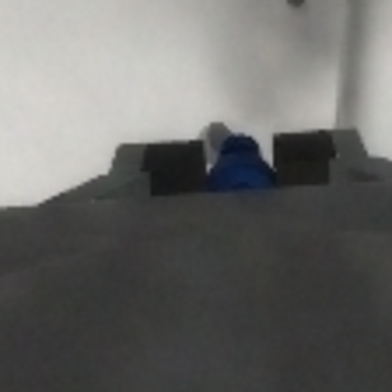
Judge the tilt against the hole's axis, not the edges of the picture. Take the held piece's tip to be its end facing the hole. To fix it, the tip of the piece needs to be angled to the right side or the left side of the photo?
It needs to be angled to the right side.

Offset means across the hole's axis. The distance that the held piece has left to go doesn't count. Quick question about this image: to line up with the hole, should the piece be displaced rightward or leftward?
It should be displaced leftward.

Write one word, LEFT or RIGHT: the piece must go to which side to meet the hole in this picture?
LEFT

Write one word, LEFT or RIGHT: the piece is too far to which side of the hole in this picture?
RIGHT

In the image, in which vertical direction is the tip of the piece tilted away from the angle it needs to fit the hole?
Up

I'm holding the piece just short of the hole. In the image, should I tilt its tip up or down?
Down
